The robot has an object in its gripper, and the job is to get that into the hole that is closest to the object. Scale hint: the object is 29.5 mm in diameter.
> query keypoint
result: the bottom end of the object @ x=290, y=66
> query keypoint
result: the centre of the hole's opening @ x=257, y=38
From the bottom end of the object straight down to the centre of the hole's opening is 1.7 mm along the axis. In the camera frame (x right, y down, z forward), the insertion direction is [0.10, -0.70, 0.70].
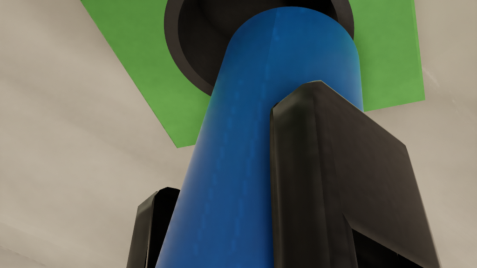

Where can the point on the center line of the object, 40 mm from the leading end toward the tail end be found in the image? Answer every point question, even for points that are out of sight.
x=273, y=207
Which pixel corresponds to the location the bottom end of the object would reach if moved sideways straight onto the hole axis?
x=256, y=43
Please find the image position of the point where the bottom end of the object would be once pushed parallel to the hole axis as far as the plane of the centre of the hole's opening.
x=290, y=61
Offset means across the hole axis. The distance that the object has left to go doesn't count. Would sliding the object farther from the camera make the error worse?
Yes
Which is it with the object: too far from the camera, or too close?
Too far from the camera, 5.5 mm.
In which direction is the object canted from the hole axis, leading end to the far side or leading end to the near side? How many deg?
Far side, 3°
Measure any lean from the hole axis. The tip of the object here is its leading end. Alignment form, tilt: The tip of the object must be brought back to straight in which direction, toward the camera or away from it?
The tip must be brought back 3° toward the camera.
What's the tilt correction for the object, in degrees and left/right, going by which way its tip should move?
3° left
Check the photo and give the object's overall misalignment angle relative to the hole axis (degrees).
4°
